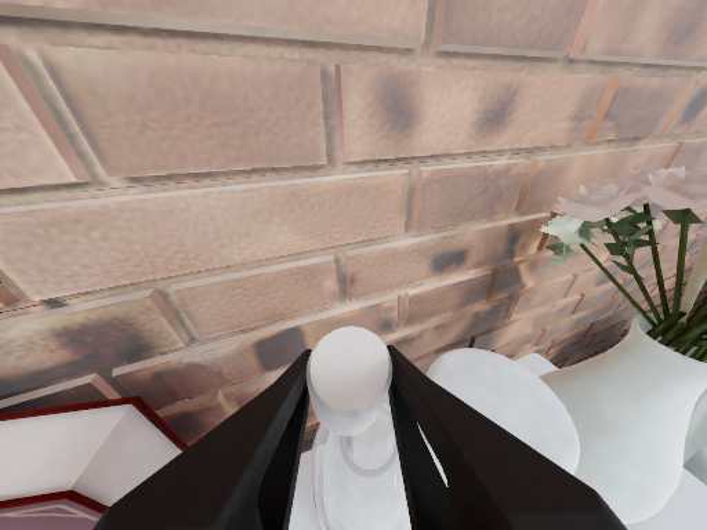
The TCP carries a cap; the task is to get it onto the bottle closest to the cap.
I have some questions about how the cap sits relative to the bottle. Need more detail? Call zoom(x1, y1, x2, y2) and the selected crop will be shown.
zoom(280, 280, 460, 460)
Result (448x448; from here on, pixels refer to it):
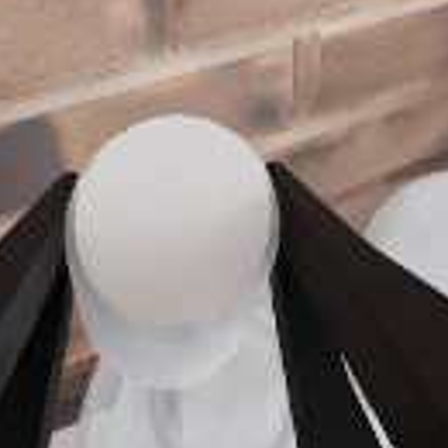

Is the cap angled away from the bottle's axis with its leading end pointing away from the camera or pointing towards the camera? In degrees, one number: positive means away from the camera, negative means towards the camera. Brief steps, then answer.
If it were straight, the cap would be seen about 30° from end-on
It's seen about 18° from end-on
Its top leans 30 - 18 = 12° towards the camera, so its leading end points away from the camera
Final answer: 12

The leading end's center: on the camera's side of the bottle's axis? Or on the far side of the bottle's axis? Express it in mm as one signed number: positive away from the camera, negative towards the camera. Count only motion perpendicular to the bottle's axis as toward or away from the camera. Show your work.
Leading end at [170, 271], bottle at [221, 330]
Gap along the axis ≈ 23.6 mm
Pushed straight on, it lands at [175, 330]
Its miss has a component of 1.7 px away from the camera
Scale that way ≈ 4.94 px/mm
Offset = 1.7 / 4.94 = 0.3 mm
Final answer: 0.3

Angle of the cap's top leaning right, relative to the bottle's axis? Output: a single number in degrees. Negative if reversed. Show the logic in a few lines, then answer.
Leading end at [170, 271]
20 mm back along its center line: [172, 230]
If it were straight, that would be at [164, 209]
The difference has a component of 7.4 px right
At about 5.61 px/mm, that's 7.4 / 5.61 = 1.3 mm
Its top leans asin(1.3 / 20) = 4° that way, so its leading end points left
Final answer: 4
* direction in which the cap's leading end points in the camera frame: [-0.03, 0.74, 0.67]
